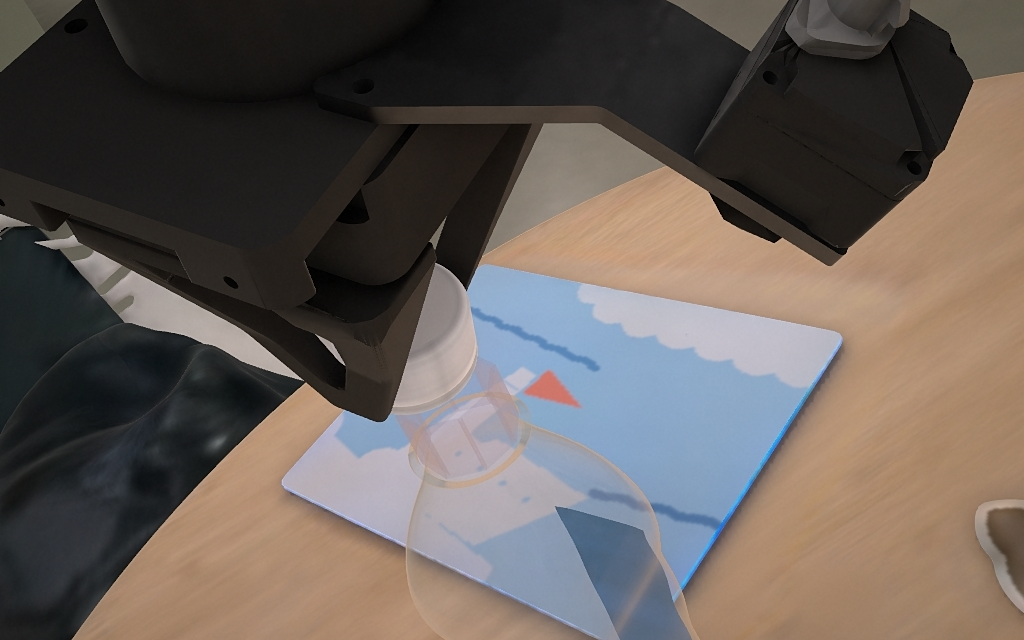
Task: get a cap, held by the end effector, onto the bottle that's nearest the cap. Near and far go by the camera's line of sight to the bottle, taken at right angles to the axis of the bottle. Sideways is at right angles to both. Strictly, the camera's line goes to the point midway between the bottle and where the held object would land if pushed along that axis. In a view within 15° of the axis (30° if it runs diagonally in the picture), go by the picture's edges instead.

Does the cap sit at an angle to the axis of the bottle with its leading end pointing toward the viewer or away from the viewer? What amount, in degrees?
19 degrees away

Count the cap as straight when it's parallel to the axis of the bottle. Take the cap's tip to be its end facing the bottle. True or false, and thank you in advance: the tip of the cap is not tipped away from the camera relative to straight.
False

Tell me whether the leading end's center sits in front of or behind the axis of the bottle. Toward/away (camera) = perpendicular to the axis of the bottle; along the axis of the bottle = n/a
Behind

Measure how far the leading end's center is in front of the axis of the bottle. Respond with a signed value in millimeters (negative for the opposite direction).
-3.6

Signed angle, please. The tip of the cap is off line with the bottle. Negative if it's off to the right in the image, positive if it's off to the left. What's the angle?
8°

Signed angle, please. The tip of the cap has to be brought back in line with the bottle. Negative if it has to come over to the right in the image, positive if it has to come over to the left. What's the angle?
-8°

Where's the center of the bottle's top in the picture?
(445, 390)

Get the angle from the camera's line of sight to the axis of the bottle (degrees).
54

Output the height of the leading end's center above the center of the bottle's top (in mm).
9.1

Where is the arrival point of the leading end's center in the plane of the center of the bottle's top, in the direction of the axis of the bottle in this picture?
(426, 390)
